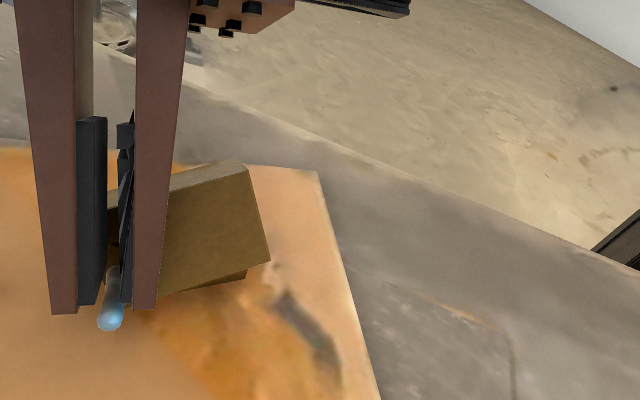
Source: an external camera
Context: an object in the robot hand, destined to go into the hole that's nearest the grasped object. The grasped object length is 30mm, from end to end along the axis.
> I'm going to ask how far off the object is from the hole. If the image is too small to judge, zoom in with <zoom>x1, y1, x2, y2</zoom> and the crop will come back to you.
<zoom>50, 210, 170, 330</zoom>
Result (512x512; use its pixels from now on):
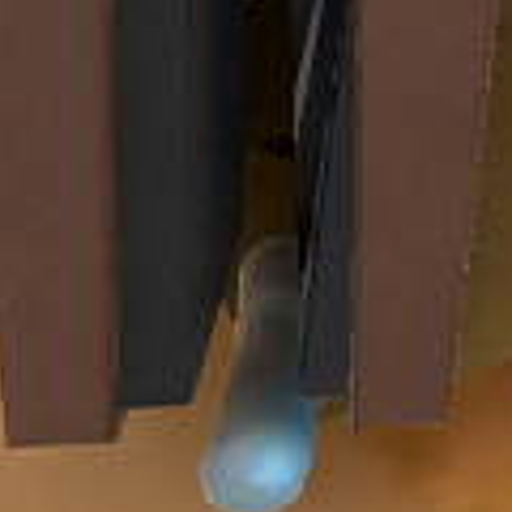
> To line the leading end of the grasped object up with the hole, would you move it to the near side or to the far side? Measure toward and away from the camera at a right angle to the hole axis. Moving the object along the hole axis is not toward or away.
near side
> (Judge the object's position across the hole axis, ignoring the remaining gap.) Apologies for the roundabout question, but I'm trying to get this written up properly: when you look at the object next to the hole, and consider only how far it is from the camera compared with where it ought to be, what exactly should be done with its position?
Move it closer to the camera
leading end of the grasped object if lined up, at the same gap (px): (286, 186)
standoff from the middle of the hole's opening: 1.1 mm
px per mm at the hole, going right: 17.9
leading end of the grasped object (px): (284, 265)
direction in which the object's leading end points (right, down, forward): [-0.37, -0.19, 0.91]
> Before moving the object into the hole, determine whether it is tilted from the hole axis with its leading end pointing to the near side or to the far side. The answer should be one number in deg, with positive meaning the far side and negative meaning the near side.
+4
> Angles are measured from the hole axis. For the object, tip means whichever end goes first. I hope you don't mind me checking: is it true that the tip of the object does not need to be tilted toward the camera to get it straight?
No
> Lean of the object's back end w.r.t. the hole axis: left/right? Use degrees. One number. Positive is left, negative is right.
0
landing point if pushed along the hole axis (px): (285, 257)
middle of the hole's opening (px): (287, 180)
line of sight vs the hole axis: 22°
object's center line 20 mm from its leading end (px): (264, 396)
